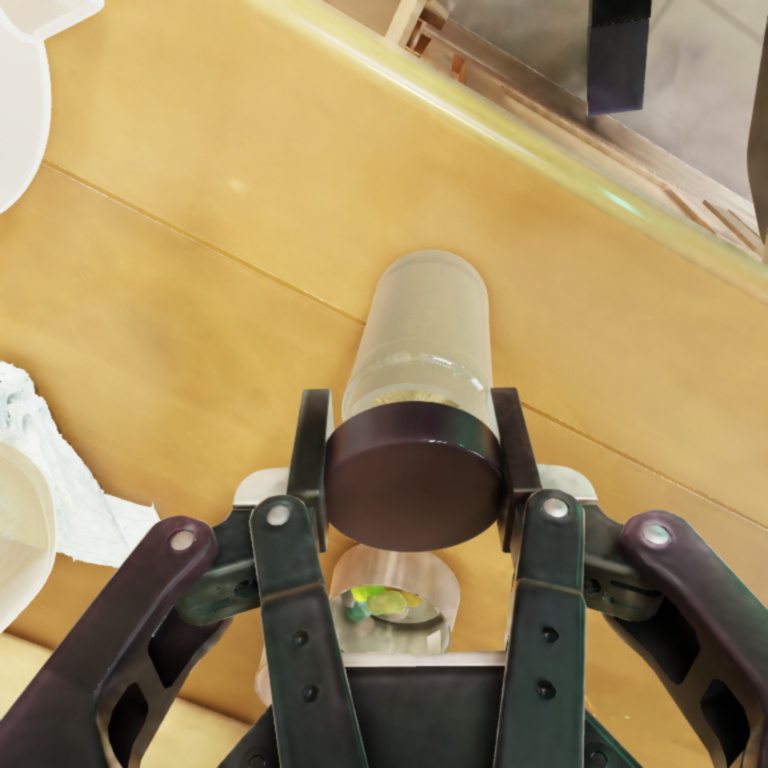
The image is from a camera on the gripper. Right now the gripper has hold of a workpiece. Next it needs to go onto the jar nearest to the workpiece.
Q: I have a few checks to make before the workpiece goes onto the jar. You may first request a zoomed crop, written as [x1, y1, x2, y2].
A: [290, 320, 560, 590]
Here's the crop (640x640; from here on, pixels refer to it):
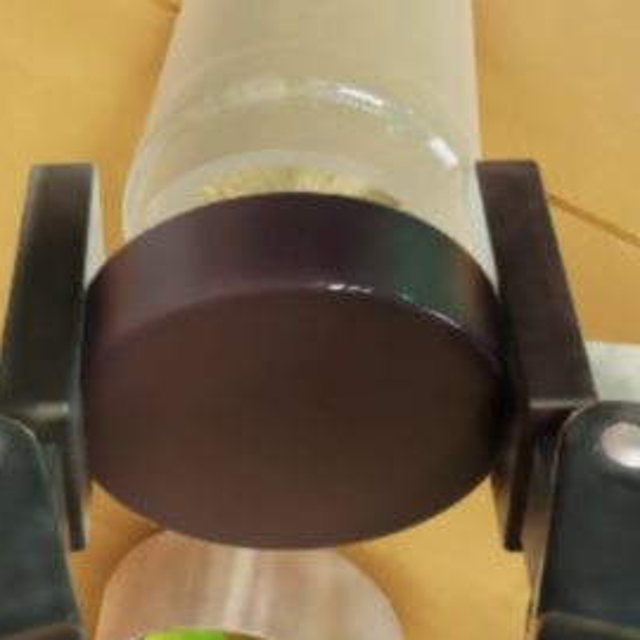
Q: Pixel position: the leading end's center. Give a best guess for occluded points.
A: [287, 338]
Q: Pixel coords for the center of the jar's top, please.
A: [294, 298]
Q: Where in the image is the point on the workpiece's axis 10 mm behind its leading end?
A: [290, 417]
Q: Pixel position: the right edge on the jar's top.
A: [473, 320]
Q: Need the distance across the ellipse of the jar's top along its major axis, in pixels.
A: 356 px
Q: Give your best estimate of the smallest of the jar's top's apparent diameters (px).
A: 275 px
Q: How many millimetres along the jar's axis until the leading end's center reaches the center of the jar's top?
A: 6.9 mm
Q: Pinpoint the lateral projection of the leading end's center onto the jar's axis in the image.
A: [289, 339]
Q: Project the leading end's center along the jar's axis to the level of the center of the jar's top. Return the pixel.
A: [292, 297]
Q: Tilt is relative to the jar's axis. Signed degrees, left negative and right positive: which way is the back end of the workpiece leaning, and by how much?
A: +6.9°
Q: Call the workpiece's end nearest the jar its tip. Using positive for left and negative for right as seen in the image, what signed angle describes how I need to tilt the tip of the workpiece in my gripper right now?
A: -6.9°
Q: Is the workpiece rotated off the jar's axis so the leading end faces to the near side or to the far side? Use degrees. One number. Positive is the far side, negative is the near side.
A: -10.4
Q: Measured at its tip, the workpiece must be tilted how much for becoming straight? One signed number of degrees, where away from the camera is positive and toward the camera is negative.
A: +10.4°
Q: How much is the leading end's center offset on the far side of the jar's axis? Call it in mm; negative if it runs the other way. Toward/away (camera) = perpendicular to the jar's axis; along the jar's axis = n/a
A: -0.1
